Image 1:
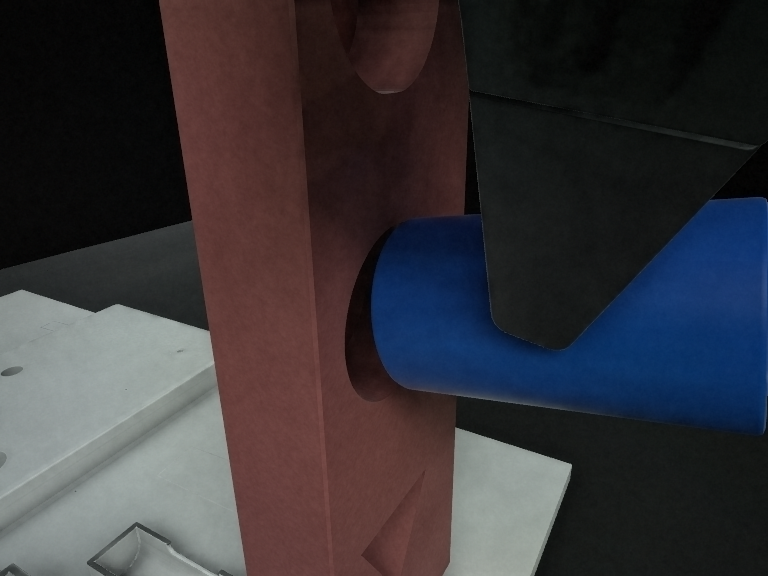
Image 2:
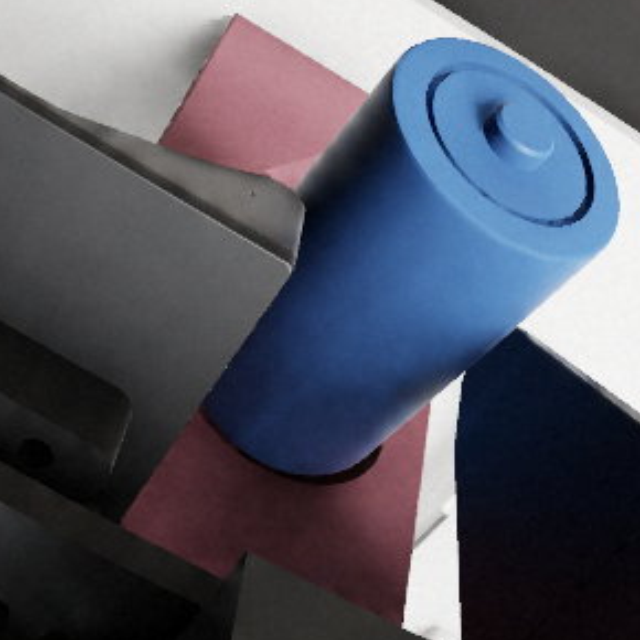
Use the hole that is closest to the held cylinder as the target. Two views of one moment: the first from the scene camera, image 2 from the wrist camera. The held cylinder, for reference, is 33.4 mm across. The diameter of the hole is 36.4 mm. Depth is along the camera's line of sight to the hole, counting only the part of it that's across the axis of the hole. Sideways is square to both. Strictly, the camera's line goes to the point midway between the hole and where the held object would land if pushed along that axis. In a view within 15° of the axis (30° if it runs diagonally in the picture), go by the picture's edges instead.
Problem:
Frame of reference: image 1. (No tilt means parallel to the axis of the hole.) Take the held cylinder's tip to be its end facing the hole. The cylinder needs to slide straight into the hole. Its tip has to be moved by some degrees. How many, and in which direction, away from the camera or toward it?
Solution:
6 degrees, toward the camera.

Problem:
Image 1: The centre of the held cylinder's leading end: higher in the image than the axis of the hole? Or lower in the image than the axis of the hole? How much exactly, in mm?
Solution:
Higher, 2.8 mm

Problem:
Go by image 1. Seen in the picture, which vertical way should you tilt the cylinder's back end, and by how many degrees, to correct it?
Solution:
Down, 9°

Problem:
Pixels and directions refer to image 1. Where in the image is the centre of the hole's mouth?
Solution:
[394, 313]

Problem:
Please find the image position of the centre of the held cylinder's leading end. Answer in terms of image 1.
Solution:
[415, 303]

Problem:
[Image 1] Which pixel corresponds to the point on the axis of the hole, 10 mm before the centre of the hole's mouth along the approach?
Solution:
[439, 323]

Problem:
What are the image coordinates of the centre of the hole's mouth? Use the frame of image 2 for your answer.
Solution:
[285, 386]

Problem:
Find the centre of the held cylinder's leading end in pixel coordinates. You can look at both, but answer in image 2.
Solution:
[288, 376]

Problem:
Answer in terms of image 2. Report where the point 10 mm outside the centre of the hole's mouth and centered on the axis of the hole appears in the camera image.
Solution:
[317, 345]

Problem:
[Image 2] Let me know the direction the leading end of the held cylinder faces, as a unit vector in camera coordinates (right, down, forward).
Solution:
[-0.52, 0.54, 0.66]

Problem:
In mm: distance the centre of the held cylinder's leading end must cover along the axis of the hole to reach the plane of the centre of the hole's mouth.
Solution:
4.1 mm

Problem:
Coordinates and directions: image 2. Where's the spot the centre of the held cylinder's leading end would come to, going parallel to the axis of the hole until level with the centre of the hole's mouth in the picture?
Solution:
[275, 392]

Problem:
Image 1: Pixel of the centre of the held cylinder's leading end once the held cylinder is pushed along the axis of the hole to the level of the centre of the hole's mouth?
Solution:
[397, 299]

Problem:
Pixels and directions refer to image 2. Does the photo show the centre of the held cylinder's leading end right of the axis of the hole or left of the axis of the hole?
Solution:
Left

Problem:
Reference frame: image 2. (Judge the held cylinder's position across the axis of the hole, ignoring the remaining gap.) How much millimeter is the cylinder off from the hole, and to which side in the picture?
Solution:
0.6 mm to the left
